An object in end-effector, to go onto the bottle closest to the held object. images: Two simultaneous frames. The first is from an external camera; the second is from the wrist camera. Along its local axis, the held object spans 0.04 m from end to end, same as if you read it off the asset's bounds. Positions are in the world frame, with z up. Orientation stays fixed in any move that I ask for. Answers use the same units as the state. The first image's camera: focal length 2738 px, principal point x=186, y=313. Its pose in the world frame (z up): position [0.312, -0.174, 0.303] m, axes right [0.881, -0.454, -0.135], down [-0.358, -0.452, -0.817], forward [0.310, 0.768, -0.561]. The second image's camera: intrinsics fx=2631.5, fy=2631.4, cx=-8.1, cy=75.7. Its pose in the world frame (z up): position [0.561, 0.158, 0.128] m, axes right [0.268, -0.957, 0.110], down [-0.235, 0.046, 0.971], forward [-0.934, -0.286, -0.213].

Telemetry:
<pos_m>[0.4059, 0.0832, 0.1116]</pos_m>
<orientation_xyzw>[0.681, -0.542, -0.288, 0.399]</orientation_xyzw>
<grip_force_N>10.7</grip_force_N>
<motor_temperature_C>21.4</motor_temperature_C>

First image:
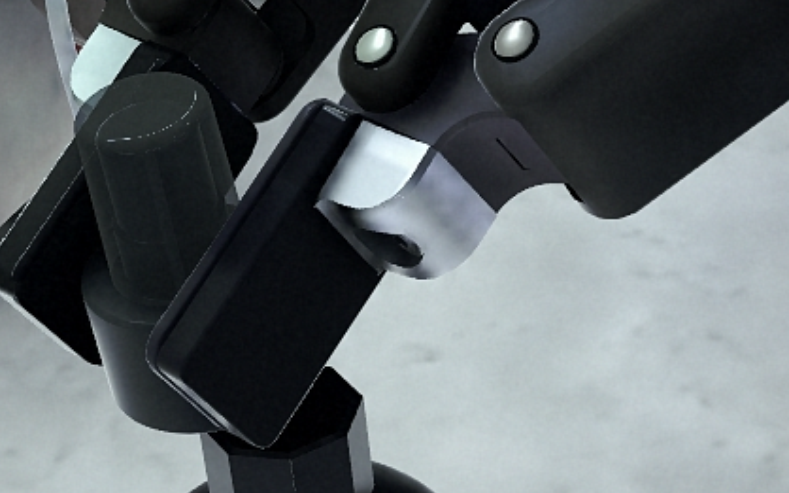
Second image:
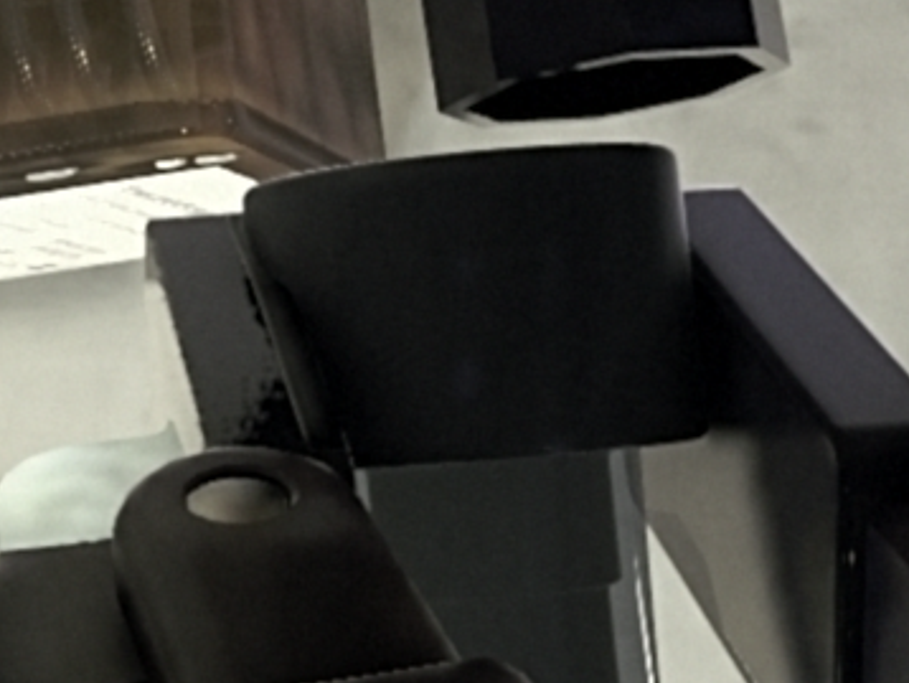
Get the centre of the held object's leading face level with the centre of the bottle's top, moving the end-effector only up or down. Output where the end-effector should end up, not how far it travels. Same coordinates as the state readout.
[0.4059, 0.0832, 0.1083]
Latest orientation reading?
[0.681, -0.542, -0.288, 0.399]
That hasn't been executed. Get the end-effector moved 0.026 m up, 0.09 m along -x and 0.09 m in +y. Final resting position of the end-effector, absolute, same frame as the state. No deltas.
[0.3159, 0.1732, 0.1376]
